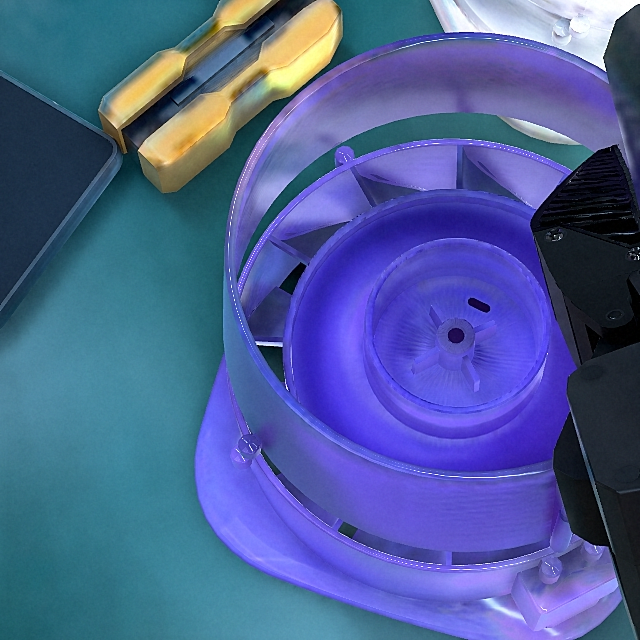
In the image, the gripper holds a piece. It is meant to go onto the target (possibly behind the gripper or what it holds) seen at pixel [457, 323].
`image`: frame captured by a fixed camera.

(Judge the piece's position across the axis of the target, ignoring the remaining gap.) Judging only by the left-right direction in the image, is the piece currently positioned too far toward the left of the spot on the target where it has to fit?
No
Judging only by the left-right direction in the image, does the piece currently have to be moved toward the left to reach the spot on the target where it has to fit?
Yes
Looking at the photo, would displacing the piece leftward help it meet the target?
Yes
